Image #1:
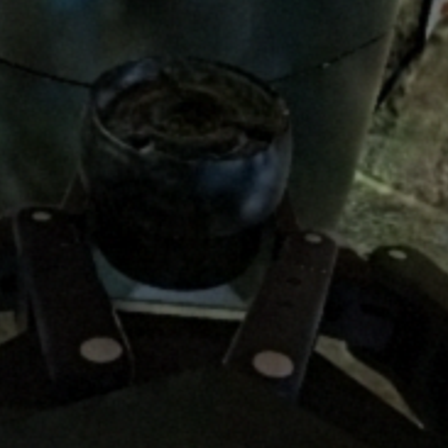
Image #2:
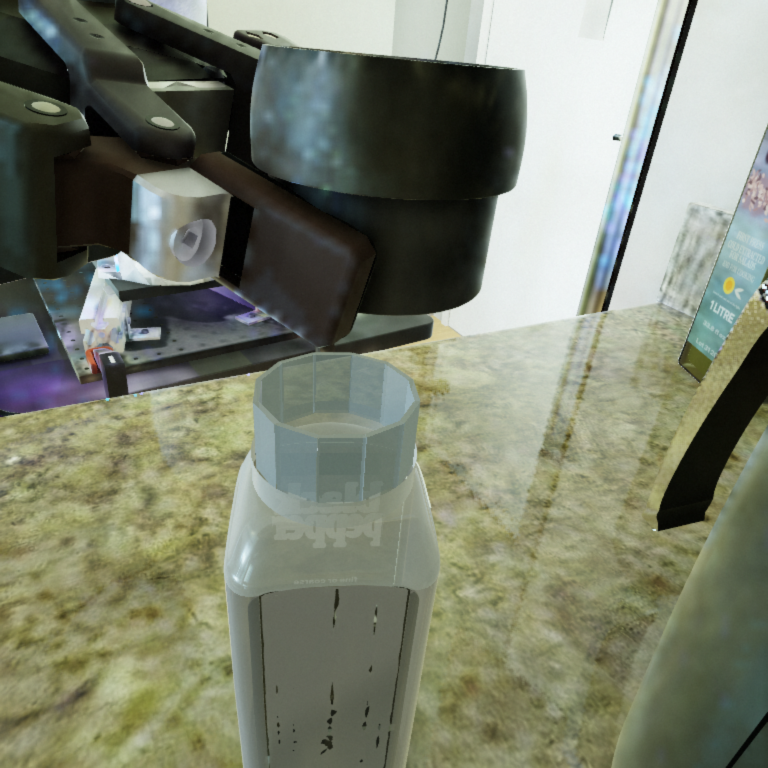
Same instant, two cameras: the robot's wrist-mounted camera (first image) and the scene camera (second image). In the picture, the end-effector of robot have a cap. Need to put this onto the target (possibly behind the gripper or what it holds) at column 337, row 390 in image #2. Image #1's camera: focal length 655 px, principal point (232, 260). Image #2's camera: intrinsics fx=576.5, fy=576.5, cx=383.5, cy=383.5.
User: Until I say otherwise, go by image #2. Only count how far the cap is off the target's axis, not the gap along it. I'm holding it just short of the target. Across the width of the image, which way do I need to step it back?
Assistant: To the left.
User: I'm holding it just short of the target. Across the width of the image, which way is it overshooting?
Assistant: To the right.
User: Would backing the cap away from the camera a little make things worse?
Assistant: Yes
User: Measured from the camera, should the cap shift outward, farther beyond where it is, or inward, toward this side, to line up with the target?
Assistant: Inward
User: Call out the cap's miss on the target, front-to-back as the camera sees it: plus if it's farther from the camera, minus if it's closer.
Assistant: +1.5 mm
